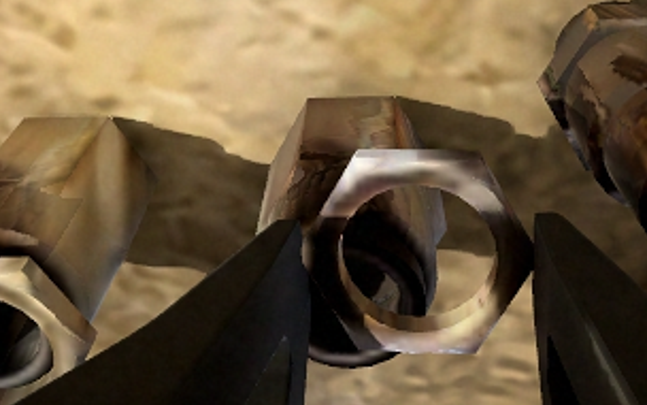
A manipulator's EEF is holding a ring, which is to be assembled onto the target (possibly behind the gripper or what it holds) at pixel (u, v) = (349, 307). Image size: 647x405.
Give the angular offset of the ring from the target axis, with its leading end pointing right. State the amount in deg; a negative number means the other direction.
4

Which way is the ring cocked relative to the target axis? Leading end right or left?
Right

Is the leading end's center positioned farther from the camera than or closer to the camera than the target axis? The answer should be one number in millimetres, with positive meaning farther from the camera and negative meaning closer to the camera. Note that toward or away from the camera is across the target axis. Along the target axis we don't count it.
-13.5

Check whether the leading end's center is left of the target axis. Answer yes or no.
No

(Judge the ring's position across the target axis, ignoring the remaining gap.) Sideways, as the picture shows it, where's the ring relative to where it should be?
Too far right

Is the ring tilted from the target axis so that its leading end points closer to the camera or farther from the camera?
Farther

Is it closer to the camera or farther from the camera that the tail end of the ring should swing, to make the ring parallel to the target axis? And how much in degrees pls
Farther, 9 degrees

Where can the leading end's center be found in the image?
(417, 247)

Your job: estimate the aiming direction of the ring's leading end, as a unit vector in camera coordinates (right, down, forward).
[0.08, -0.26, 0.96]

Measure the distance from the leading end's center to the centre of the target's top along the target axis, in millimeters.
6.4 mm

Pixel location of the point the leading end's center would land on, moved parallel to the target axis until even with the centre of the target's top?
(414, 220)

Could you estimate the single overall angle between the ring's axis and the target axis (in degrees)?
10 degrees
